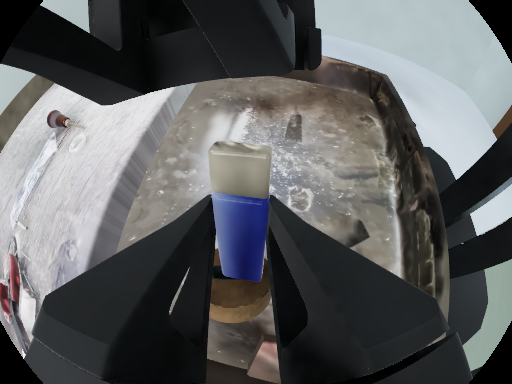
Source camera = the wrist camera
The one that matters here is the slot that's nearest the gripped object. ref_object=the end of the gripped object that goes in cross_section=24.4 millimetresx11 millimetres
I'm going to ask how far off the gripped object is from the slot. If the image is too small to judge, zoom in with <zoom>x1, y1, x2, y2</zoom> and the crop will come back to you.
<zoom>160, 130, 360, 330</zoom>
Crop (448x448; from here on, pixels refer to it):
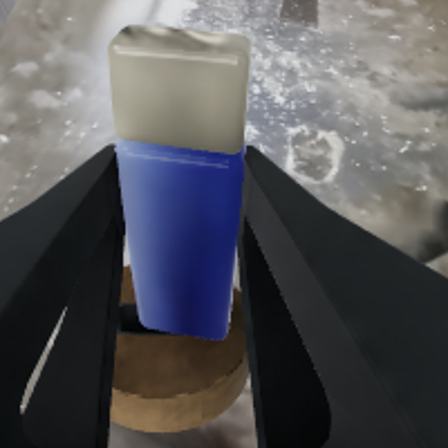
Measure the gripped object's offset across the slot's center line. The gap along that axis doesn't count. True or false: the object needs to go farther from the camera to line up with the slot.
True
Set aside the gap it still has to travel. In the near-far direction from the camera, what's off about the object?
It's too near the camera.
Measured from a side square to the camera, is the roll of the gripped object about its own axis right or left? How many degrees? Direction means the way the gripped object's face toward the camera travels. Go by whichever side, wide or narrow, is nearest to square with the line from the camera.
12° left
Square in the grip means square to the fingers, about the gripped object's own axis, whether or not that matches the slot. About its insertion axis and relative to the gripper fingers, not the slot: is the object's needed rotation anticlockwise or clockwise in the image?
anticlockwise
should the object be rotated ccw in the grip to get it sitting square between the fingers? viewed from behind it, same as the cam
yes
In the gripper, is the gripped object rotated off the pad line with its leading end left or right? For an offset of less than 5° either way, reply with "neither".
neither
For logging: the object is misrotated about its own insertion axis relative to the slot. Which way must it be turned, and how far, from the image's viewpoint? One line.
counterclockwise 11 degrees
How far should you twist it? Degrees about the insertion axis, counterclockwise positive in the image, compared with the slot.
+11
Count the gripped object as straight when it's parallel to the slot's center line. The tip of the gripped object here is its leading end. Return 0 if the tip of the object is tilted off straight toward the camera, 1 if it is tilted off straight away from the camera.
1
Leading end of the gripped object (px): (185, 322)
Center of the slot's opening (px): (158, 319)
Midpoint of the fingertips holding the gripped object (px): (180, 170)
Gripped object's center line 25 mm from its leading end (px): (184, 264)
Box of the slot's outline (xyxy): [115, 304, 200, 334]
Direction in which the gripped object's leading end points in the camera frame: [-0.05, 0.83, 0.55]
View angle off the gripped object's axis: 33°
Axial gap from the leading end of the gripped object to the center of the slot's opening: 6 mm
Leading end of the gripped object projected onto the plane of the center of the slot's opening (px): (185, 335)
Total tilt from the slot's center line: 10°
